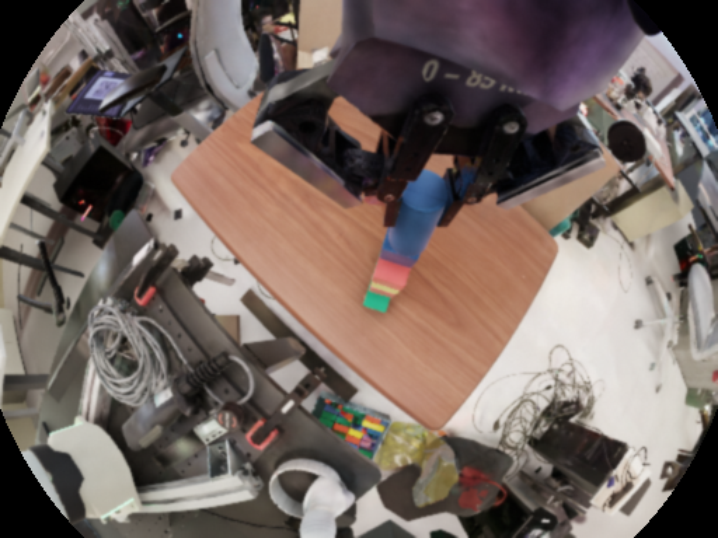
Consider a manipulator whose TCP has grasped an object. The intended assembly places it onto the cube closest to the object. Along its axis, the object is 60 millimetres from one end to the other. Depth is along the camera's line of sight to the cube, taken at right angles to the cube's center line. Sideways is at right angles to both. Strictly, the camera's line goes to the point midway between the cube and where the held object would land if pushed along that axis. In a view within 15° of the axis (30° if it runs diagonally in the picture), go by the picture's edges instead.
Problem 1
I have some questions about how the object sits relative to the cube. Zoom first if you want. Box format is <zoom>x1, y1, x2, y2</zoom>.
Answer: <zoom>320, 160, 470, 310</zoom>
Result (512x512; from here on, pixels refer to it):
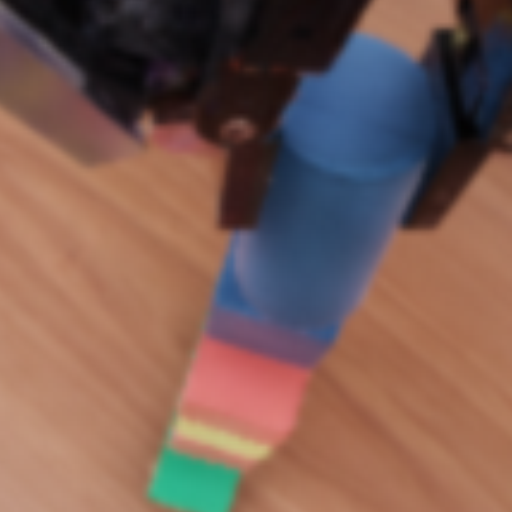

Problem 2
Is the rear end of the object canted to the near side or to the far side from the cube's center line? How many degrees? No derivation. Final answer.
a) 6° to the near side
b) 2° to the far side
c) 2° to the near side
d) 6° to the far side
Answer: d

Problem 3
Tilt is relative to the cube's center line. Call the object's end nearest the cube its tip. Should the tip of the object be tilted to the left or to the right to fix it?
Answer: The tip should be tilted to the left.

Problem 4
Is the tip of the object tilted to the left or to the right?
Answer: The tip is tilted to the right.

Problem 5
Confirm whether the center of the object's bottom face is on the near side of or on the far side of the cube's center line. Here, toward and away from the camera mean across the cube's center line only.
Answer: Near side

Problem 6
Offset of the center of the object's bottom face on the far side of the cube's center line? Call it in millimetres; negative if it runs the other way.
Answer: -3
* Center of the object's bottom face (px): [302, 268]
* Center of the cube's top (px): [292, 263]
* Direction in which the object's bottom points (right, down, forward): [0.03, 0.34, 0.94]
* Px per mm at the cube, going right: 4.4
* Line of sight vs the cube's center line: 22°

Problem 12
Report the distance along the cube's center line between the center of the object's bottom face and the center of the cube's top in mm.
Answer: Hard to tell at this size: about 0 to 18 mm. A closer look would settle it.
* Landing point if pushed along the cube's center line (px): [296, 279]
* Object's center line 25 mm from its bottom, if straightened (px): [324, 226]
